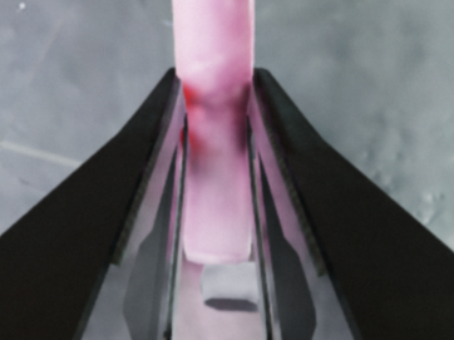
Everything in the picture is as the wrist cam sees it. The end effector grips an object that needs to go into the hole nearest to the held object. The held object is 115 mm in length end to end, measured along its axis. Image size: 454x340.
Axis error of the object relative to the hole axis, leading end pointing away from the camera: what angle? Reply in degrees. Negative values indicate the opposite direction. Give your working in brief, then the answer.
If it were straight, the object would be seen about 25° from end-on
It's seen about 38° from end-on
Its back end leans 38 - 25 = 13° away from the camera, so its leading end points towards the camera
=> -13
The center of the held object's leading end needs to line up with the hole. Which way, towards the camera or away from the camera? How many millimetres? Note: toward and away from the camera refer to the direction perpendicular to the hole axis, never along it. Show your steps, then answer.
Leading end at (217, 248), hole at (235, 285)
Gap along the axis ≈ 5.4 mm
Pushed straight in, it lands at (216, 256)
Its miss has a component of 22.5 px away from the camera
Scale that way ≈ 3.67 px/mm
Offset = 22.5 / 3.67 = 6.1 mm
=> 6.1 mm towards
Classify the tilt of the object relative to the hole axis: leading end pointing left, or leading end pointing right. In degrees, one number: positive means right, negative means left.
6
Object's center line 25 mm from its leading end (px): (216, 183)
